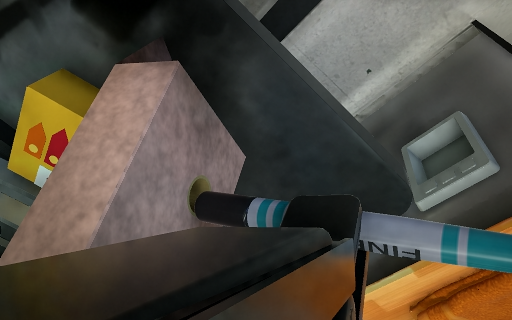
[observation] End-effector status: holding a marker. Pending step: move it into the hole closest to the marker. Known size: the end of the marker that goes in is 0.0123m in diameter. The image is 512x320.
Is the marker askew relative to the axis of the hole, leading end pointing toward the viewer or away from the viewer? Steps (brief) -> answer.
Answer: If it were straight, the marker would be seen about 57° from end-on
It's seen about 48° from end-on
Its tail end leans 57 - 48 = 9° toward the viewer, so its leading end points away from the viewer
Answer: away
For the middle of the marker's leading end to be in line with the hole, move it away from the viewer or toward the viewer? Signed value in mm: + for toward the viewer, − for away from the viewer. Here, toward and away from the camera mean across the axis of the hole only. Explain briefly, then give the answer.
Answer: Leading end at (203, 205), hole at (199, 195)
Gap along the axis ≈ 5.1 mm
Pushed straight in, it lands at (192, 204)
Its miss has a component of 5.8 px toward the viewer
Scale that way ≈ 1.37 px/mm
Offset = 5.8 / 1.37 = 4.2 mm
Answer: -4.2
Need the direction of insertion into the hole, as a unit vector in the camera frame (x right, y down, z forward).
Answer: [-0.90, -0.07, 0.43]
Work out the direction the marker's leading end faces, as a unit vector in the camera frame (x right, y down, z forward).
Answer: [-0.83, -0.04, 0.56]
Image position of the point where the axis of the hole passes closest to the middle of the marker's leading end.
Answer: (210, 197)
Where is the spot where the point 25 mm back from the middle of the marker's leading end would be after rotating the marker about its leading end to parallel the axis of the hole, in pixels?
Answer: (259, 214)
